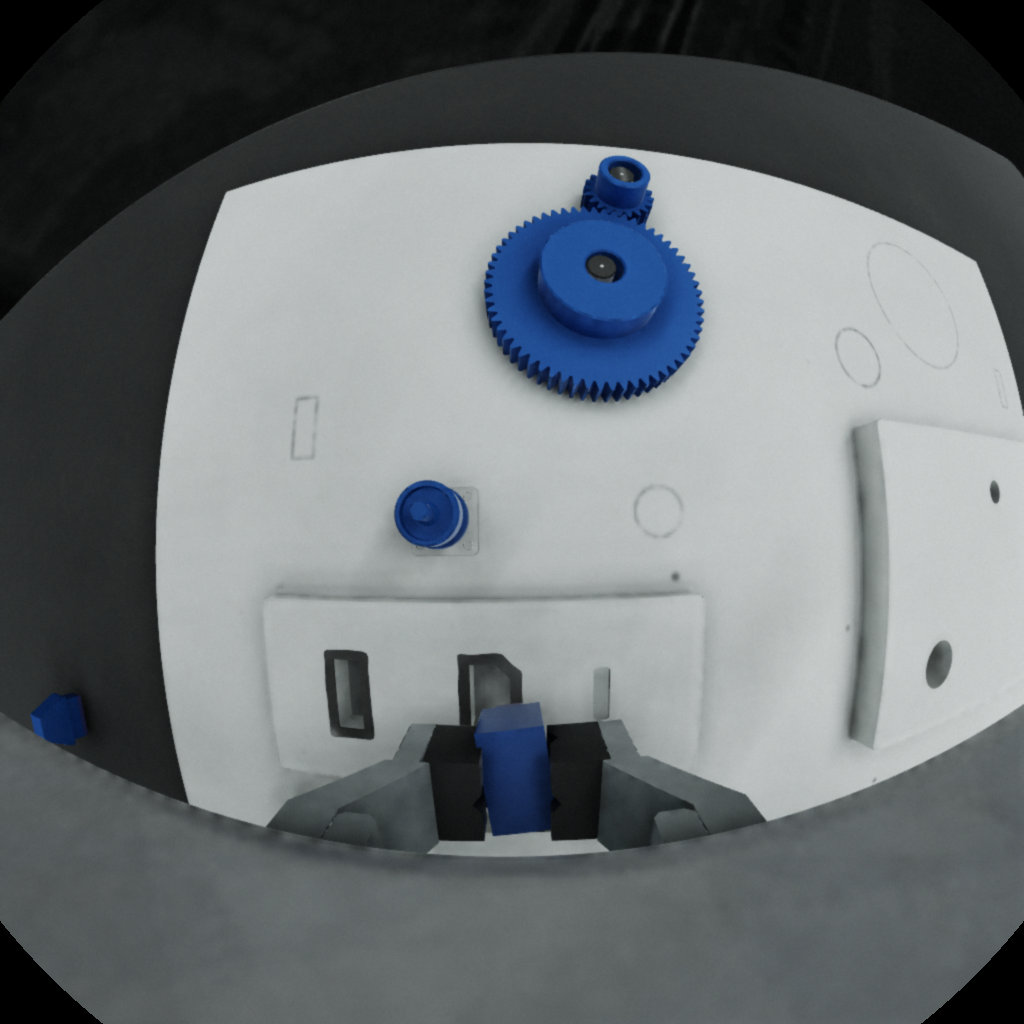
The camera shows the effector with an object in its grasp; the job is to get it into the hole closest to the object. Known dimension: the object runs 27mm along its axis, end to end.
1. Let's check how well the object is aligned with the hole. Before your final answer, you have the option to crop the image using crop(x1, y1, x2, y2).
crop(380, 600, 600, 820)
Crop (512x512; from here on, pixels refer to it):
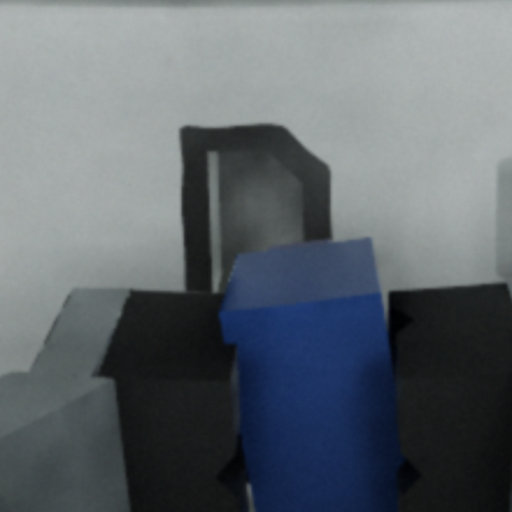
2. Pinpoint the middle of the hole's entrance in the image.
[256, 233]
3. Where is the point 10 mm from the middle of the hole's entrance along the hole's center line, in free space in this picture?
[250, 266]
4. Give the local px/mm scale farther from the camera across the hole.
8.7
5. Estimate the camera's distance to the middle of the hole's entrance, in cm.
11.4 cm
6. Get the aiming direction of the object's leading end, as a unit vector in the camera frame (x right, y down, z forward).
[0.02, 0.17, 0.99]
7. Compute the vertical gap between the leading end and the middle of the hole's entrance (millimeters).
8.8
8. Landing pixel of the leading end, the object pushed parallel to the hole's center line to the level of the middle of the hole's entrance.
[320, 287]
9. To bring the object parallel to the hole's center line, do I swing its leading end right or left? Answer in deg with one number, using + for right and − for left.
-1
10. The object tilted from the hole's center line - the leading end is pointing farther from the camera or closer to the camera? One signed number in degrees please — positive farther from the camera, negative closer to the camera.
+5
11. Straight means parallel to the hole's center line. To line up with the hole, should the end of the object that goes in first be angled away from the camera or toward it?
toward
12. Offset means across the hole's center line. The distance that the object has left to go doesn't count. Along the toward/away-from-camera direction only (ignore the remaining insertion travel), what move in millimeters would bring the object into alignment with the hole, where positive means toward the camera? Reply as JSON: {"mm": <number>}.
{"mm": 5.7}
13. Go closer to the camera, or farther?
Closer.
